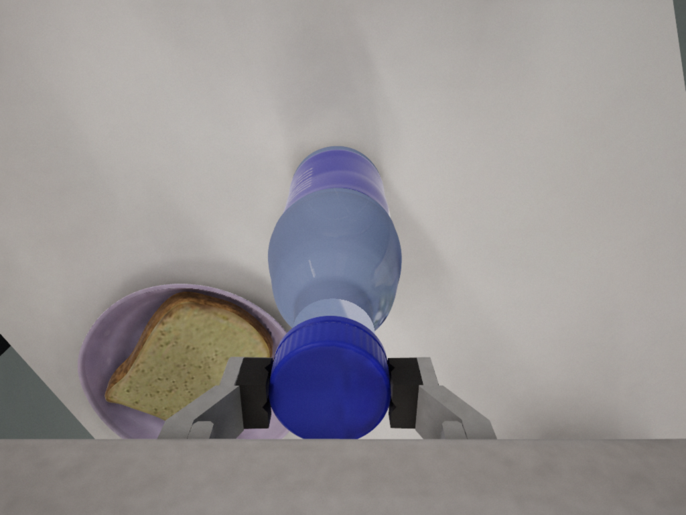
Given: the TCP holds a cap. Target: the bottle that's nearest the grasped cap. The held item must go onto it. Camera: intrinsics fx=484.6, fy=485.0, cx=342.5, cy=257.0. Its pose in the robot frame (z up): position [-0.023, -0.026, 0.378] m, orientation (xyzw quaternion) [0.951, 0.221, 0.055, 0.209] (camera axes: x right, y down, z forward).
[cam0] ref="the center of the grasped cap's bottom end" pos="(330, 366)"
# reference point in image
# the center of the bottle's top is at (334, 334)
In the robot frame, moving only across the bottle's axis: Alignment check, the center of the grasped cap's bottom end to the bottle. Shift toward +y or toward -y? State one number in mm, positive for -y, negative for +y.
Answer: 5
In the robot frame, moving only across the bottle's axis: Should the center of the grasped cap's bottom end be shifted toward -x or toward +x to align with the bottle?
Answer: +x
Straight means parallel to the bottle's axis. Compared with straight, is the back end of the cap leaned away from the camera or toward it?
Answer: Toward the camera
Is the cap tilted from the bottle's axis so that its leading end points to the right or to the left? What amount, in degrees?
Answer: right, 1°
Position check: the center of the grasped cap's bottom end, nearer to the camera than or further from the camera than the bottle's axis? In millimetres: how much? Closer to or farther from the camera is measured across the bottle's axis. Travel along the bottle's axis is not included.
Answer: nearer, 7 mm
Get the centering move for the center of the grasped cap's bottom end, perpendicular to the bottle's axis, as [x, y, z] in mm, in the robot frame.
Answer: [3.9, -5.5, 0.0]
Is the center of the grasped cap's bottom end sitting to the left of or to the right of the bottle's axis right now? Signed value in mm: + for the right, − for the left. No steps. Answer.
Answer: -1
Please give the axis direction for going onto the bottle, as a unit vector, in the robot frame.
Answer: [0.00, 0.00, -1.00]
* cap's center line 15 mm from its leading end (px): (329, 391)
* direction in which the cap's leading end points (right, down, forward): [0.00, -0.32, 0.95]
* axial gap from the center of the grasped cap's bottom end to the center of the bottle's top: 30 mm
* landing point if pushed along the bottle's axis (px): (331, 320)
